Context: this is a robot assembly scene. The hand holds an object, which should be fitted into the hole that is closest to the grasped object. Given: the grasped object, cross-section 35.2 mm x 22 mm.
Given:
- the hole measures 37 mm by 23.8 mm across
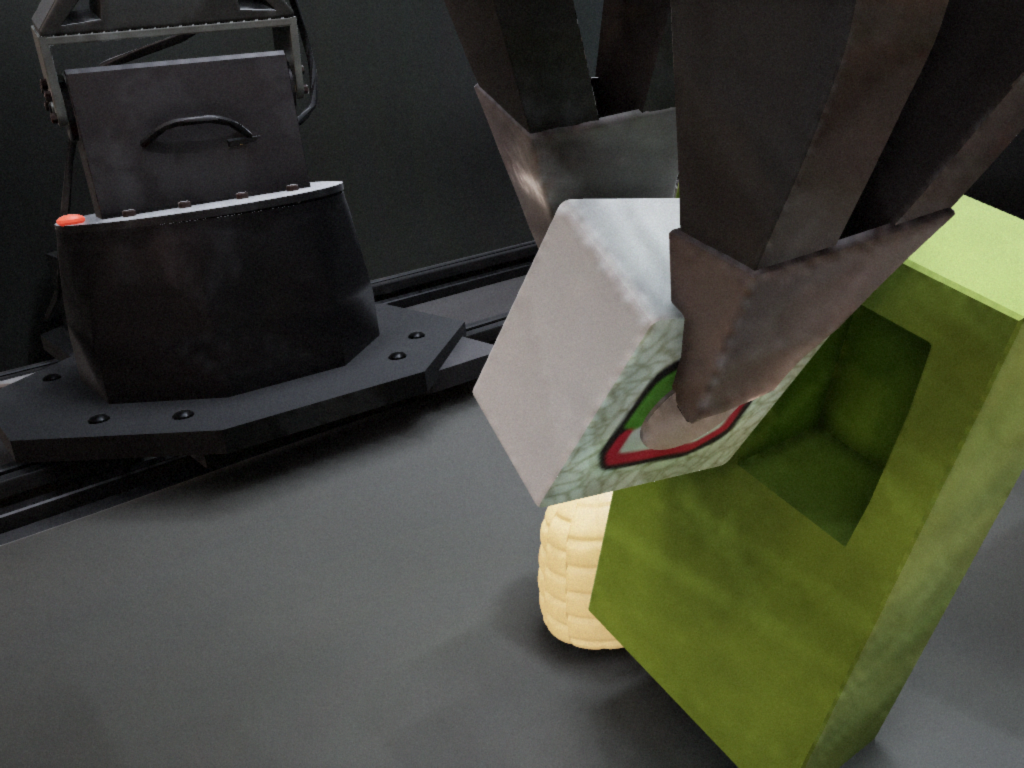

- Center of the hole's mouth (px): [821, 411]
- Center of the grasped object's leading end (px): [746, 336]
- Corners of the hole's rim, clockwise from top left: [792, 266], [937, 346], [848, 549], [733, 461]
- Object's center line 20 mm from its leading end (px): [644, 348]
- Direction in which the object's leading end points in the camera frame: [0.83, -0.11, 0.55]
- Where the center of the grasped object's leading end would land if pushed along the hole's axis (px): [779, 324]
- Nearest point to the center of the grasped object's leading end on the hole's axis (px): [789, 426]

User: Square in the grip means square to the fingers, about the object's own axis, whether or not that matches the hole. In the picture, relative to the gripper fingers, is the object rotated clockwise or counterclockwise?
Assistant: It's rotated clockwise.

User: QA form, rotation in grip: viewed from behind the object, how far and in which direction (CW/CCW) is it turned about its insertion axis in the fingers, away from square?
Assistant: 14° CW

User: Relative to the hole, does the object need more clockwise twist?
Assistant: No.

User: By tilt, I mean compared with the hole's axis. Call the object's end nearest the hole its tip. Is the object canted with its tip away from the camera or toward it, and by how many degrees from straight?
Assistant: Tip away from the camera, 3°

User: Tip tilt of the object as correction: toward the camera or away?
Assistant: As correction, the tip should be tilted 3° toward the camera.

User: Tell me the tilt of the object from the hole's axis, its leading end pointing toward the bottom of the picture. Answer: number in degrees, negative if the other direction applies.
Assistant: 9

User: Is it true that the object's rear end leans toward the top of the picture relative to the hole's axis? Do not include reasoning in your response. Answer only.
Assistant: Yes
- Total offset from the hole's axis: 14.5 mm
